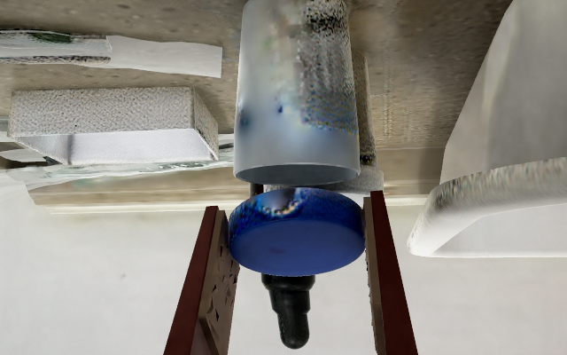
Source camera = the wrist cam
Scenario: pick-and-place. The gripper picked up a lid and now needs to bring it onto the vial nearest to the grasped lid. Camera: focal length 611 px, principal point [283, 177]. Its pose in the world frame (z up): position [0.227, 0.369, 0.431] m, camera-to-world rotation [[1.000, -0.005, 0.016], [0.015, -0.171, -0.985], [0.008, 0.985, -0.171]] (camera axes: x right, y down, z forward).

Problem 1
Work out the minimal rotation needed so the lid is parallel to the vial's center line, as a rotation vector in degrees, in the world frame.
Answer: [22, -1, 0]

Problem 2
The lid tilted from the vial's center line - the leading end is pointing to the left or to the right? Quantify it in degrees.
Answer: left, 2°

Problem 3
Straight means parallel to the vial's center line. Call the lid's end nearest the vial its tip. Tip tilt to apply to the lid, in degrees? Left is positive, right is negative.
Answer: -2°

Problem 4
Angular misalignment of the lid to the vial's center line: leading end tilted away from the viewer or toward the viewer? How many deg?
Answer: away, 22°

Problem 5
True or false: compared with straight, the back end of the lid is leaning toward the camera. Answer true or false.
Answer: true

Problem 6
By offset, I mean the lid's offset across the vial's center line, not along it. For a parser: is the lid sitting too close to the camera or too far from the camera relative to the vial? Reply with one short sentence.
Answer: It is too far from the camera.
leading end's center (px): [296, 221]
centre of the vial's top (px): [296, 175]
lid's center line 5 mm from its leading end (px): [297, 236]
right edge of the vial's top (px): [360, 175]
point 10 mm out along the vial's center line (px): [297, 210]
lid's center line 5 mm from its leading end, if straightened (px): [296, 238]
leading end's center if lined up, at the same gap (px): [297, 218]
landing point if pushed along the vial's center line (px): [295, 180]
